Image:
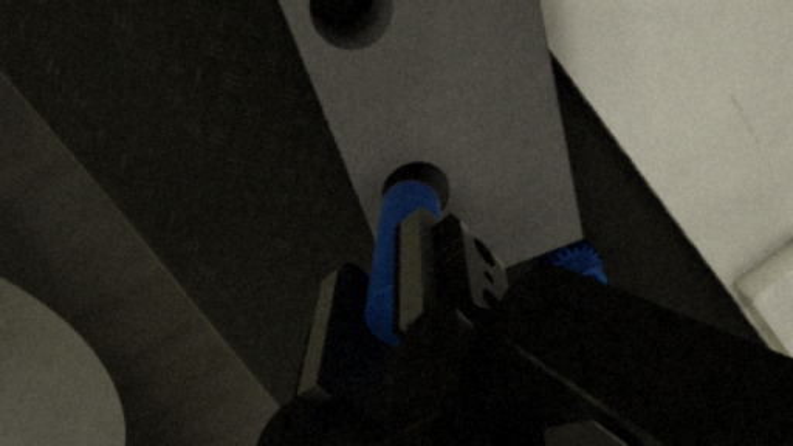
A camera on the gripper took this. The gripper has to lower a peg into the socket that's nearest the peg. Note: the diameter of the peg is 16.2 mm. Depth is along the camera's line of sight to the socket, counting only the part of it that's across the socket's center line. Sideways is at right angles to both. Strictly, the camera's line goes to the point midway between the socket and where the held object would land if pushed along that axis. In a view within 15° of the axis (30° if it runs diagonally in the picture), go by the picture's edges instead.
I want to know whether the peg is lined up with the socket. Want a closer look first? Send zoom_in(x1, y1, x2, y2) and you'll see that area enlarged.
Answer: zoom_in(290, 110, 450, 270)
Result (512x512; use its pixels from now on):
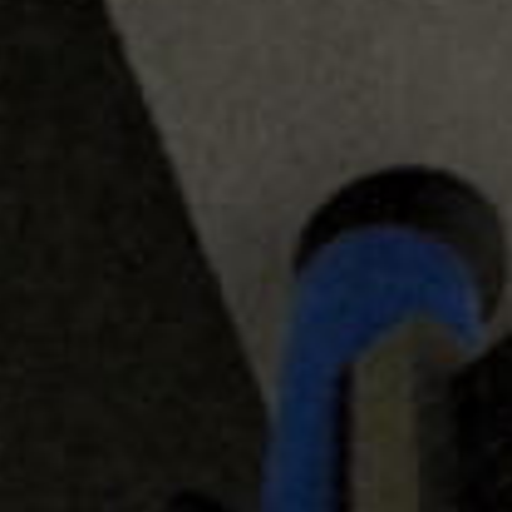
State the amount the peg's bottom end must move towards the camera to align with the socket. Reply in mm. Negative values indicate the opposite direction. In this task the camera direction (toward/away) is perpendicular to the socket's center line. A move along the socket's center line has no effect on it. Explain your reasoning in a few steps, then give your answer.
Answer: Leading end at (386, 308), socket at (400, 270)
Gap along the axis ≈ 10.3 mm
Pushed straight in, it lands at (363, 256)
Its miss has a component of 29.3 px nearer to the camera
Scale that way ≈ 9.75 px/mm
Offset = 29.3 / 9.75 = 3.0 mm
Final answer: -3.0
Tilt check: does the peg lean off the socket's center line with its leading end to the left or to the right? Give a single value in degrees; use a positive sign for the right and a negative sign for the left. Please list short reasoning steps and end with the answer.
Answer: Leading end at (386, 308)
10 mm back along its center line: (382, 365)
If it were straight, that would be at (411, 364)
The difference has a component of 25.9 px to the left
At about 12.3 px/mm, that's 25.9 / 12.3 = 2.1 mm
Its back end leans asin(2.1 / 10) = 12° that way, so its leading end points to the right
Final answer: 12
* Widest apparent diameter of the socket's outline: 225 px
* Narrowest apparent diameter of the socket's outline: 196 px
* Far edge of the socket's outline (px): (440, 358)
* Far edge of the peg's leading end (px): (419, 385)
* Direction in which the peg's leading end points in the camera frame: [0.05, -0.48, 0.87]
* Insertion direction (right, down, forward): [-0.18, -0.48, 0.86]
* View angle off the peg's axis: 27°
